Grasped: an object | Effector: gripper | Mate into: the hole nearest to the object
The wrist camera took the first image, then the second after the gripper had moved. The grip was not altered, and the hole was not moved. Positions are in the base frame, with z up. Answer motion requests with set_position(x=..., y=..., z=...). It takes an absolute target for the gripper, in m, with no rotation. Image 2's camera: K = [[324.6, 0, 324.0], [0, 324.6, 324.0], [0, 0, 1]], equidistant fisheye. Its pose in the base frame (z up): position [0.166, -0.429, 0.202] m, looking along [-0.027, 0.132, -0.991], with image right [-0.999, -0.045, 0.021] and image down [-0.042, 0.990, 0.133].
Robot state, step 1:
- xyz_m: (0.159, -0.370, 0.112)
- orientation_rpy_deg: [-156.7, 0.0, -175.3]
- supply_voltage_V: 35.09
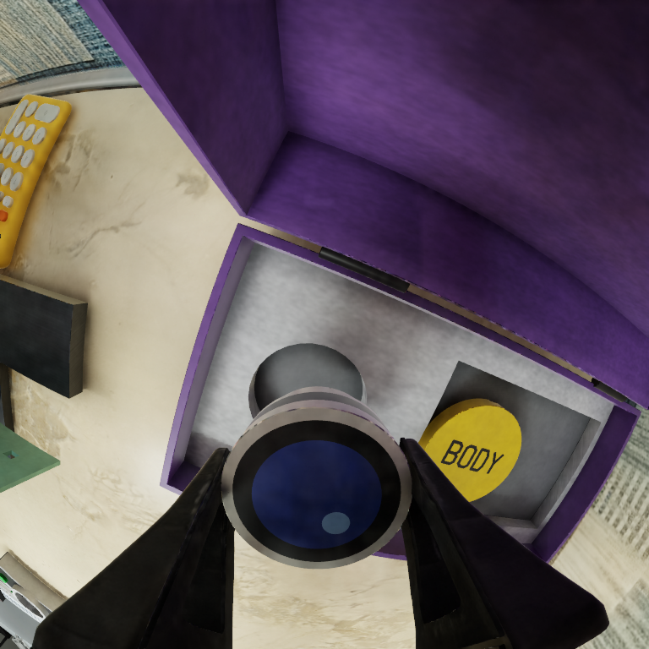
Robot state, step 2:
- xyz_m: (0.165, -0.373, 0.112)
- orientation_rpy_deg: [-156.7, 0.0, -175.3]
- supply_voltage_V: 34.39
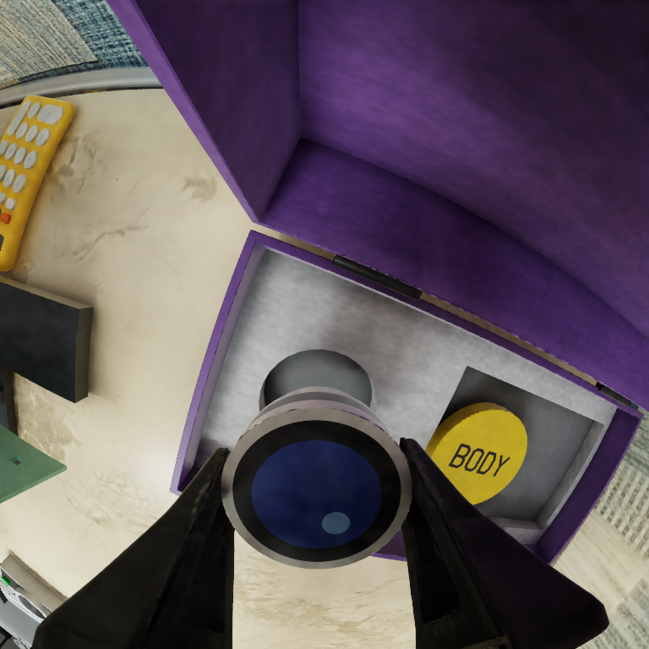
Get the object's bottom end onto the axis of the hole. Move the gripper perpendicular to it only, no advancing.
set_position(x=0.165, y=-0.378, z=0.112)
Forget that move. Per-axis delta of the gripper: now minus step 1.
(0.006, -0.003, 0.000)
